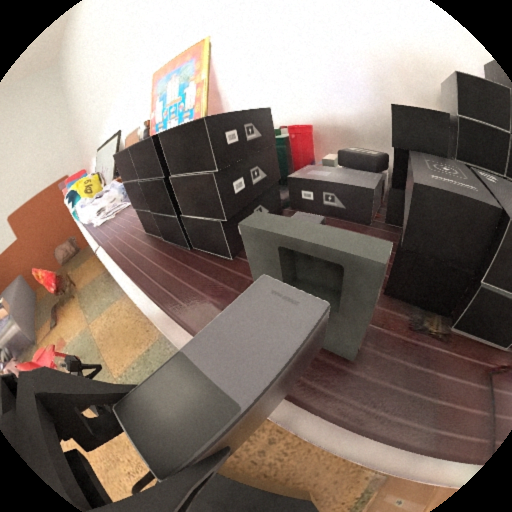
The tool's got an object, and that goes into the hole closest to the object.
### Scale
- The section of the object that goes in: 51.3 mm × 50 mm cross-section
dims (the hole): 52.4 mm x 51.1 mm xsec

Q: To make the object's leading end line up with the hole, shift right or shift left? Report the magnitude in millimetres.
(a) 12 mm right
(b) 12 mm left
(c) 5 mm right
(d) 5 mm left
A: d
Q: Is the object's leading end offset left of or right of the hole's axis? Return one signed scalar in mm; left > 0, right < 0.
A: -5
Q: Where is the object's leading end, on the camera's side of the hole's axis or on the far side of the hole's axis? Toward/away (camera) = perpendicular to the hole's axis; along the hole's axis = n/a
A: far side
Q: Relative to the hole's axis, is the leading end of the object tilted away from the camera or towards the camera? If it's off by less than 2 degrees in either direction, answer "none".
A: none
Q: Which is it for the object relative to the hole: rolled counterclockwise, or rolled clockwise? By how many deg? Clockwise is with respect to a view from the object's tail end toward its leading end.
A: 1.6 degrees clockwise
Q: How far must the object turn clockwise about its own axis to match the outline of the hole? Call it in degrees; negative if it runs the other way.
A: -1.6
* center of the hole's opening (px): [309, 281]
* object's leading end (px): [296, 310]
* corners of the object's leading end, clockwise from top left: [263, 272], [331, 301], [324, 343], [271, 315]
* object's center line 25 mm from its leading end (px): [274, 335]
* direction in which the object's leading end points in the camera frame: [0.64, -0.54, 0.55]
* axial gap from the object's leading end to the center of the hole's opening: 25 mm
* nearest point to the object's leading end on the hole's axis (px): [291, 304]
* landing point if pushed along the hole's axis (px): [313, 287]
